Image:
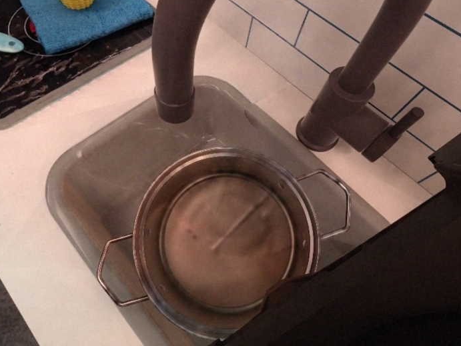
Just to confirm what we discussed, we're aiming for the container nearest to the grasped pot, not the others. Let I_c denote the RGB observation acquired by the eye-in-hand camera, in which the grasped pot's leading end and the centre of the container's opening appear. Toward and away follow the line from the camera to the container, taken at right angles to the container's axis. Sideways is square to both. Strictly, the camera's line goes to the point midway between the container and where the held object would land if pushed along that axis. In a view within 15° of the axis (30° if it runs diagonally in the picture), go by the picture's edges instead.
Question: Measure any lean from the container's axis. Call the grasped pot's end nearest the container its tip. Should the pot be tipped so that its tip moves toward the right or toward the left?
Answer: Its tip should move toward the left.
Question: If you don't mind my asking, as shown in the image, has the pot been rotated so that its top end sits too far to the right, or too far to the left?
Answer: Its top end sits 4.7° too far to the left.
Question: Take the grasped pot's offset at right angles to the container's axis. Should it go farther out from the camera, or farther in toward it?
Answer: Farther out from the camera, 20.8 mm.
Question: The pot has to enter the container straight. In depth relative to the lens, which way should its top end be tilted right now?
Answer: Away from the lens
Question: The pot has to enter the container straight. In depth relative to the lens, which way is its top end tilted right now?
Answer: Toward the lens
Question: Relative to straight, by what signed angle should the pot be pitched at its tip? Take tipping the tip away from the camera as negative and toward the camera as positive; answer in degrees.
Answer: +12.3°
